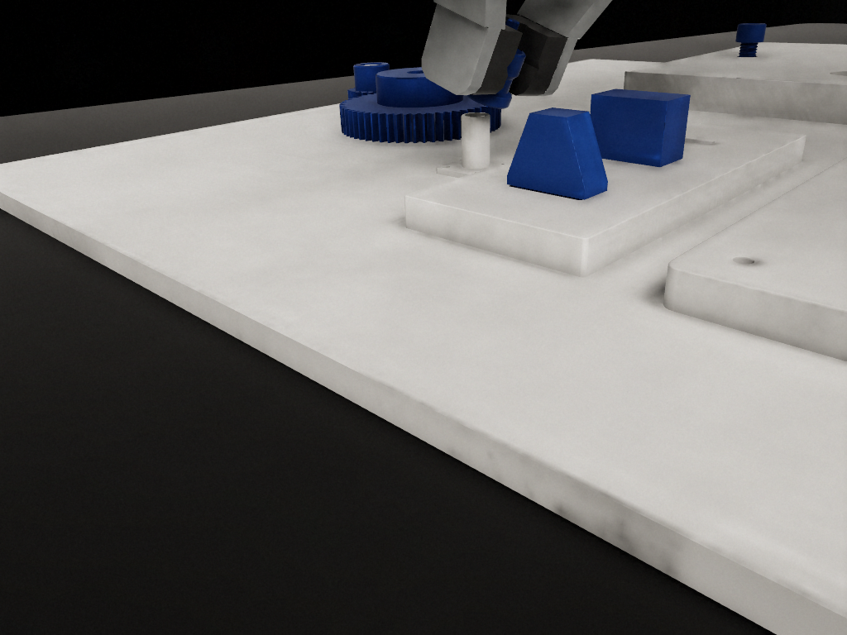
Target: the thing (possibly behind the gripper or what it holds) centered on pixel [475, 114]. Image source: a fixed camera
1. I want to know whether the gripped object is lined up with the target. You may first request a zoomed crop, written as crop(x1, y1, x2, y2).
crop(410, 0, 590, 180)
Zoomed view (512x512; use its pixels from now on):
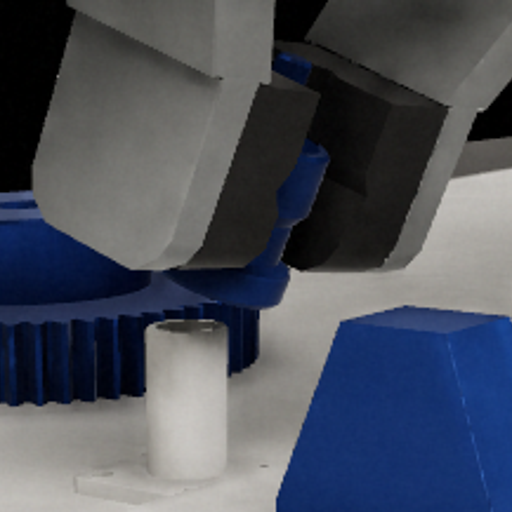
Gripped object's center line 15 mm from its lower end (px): (269, 128)
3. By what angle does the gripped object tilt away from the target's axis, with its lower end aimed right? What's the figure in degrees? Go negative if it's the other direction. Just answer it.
-20
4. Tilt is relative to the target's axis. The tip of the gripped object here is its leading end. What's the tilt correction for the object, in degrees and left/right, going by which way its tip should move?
20° right
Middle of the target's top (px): (186, 325)
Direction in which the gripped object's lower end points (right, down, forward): [-0.30, 0.79, 0.54]
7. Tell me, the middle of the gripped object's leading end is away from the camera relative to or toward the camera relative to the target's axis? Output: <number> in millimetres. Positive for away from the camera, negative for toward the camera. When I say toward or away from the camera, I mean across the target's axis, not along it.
-4.4
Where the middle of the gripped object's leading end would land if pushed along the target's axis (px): (214, 332)
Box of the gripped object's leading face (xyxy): [147, 252, 279, 311]
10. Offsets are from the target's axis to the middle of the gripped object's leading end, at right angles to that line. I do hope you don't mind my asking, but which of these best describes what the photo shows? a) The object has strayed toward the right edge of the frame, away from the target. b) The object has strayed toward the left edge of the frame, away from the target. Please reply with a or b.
a
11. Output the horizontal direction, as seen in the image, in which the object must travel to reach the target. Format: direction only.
left
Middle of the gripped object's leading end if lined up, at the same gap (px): (186, 275)
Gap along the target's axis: 4.9 mm
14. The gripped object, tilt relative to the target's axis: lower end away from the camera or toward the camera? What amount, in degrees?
Away, 7°
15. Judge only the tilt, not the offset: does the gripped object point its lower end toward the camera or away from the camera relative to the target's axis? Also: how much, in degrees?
Away, 7°
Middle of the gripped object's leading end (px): (214, 281)
